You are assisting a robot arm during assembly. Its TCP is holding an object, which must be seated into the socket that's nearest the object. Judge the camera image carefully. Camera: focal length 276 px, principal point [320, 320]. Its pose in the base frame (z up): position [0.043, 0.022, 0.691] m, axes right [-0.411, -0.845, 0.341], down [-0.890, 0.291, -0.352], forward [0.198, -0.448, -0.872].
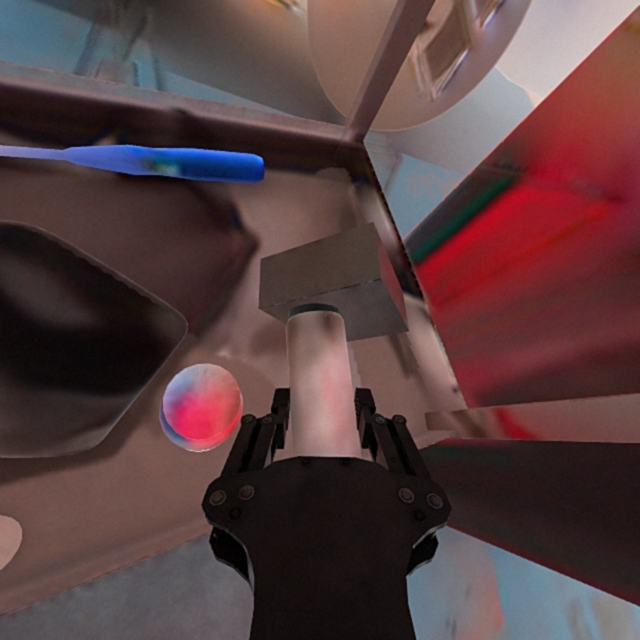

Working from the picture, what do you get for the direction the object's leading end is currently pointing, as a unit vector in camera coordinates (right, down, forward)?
[-0.10, -0.95, 0.28]
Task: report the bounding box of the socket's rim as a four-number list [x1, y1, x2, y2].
[287, 303, 340, 323]
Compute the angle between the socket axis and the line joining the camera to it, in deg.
68°
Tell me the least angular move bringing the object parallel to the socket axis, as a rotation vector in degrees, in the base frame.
[1, 3, -5]
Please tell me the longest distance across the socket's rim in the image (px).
52 px
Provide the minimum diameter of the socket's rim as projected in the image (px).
20 px
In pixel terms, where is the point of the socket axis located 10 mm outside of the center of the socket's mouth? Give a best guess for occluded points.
[314, 326]
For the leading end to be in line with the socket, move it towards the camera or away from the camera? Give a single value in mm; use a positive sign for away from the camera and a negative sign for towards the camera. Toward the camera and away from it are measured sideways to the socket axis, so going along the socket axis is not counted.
22.5
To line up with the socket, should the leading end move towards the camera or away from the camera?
away
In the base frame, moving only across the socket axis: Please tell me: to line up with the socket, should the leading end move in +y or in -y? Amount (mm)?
-y, 6.8 mm
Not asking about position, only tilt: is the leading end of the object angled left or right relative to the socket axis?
left
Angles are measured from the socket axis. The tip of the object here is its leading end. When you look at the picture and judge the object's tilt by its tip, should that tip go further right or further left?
The tip should go further right.
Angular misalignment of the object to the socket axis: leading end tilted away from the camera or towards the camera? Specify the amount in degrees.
towards, 5°
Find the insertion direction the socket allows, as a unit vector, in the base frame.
[0.92, -0.40, 0.00]
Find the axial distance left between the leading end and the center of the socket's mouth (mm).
12.9 mm
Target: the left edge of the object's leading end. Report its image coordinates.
[286, 321]
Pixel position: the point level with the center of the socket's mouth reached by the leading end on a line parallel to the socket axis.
[313, 302]
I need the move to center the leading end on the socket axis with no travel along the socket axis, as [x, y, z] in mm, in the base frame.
[-3.0, -6.8, -21.3]
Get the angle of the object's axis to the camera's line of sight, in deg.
73°
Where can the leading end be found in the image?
[314, 319]
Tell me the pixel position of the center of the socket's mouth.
[314, 314]
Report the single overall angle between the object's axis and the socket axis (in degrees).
6°
